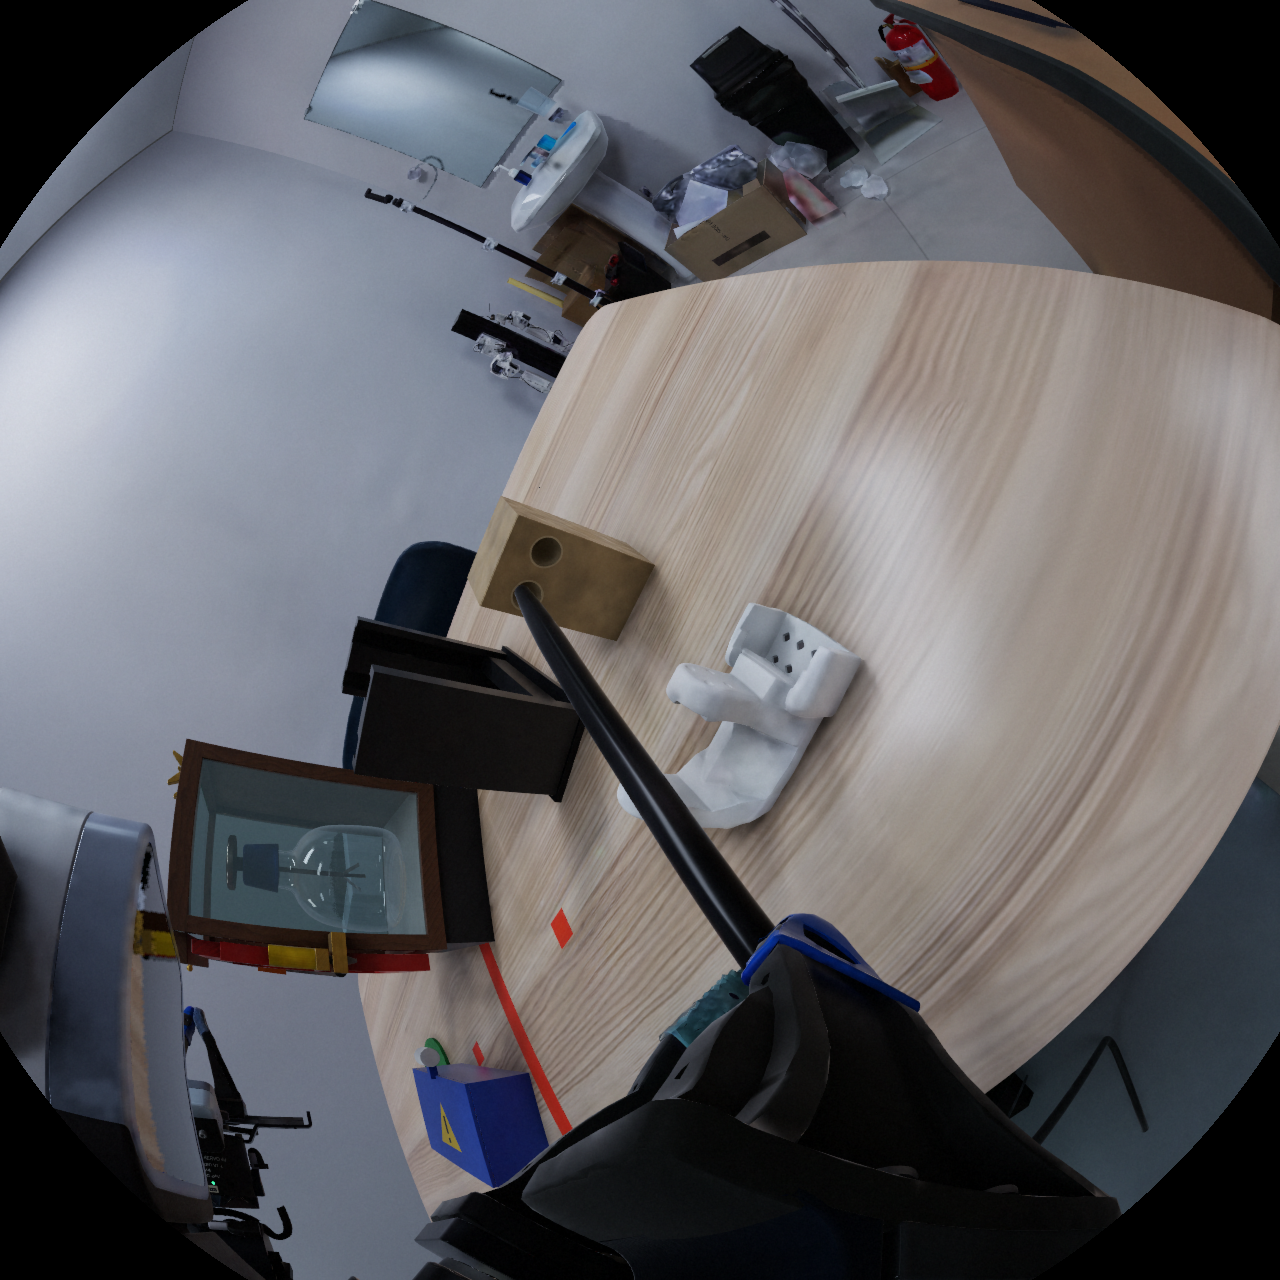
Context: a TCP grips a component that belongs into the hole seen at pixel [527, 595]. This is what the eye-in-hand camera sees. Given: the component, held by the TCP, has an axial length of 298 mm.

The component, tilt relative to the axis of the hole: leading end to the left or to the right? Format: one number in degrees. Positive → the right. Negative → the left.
1.0

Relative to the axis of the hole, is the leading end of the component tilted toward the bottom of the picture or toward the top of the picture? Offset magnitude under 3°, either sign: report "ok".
ok

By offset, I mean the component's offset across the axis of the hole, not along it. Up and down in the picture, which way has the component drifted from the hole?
Up

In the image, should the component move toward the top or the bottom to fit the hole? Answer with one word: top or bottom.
bottom

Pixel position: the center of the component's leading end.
(521, 590)

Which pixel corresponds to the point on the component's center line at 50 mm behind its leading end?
(551, 640)

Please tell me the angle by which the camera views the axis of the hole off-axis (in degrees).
29.6°

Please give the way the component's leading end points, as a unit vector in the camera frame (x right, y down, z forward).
[-0.43, -0.48, 0.76]

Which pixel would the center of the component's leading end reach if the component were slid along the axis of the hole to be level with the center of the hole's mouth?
(513, 577)
